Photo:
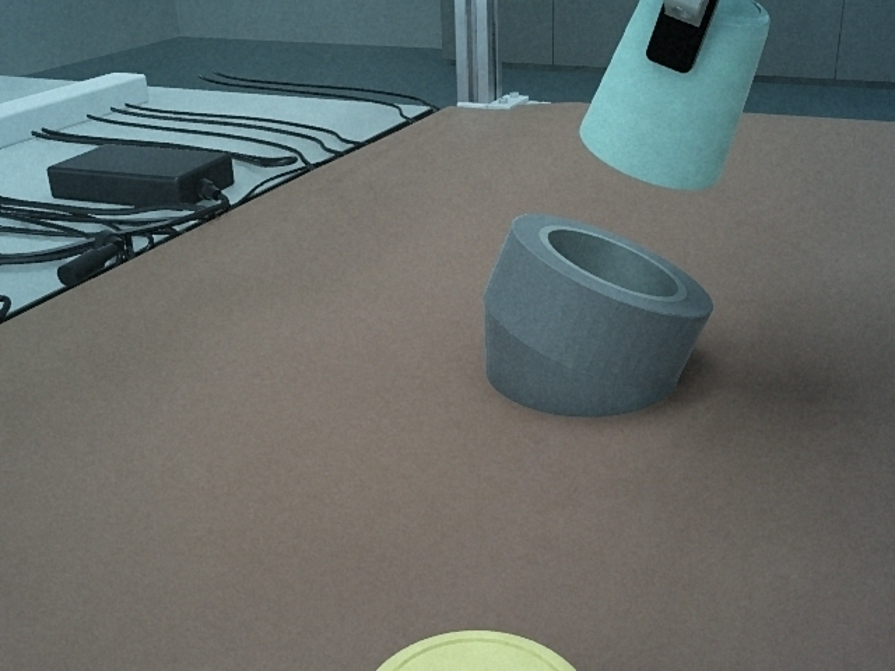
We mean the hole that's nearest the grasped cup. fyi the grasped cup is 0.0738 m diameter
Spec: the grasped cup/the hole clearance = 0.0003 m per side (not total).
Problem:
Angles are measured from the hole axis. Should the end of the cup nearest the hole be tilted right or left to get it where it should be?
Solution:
left

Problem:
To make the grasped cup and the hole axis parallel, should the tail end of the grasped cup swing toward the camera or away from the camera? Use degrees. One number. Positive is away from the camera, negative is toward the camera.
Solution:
13

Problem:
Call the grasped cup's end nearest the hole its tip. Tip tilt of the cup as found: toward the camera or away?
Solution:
As found, the tip is tilted 13° away from the camera.

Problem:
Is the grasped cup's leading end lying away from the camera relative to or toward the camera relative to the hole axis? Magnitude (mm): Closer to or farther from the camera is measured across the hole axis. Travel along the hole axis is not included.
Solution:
Hard to tell from this view: probably between 15.0 mm toward and 3.0 mm toward. I'd look again from closer, or from another side.

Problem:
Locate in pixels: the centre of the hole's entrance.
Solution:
(612, 261)

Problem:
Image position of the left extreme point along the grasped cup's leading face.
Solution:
(581, 125)

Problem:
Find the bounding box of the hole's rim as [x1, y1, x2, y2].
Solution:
[547, 229, 678, 296]

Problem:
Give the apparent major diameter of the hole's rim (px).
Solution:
142 px

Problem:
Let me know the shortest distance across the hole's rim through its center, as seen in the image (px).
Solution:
38 px

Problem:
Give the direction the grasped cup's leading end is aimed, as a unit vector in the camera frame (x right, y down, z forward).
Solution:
[-0.24, 0.78, 0.57]

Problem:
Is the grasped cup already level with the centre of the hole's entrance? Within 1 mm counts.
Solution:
no

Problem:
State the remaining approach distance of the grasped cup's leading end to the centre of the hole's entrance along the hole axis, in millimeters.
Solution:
61.6 mm

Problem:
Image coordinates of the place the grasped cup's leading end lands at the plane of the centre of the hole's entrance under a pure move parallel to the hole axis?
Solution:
(600, 260)
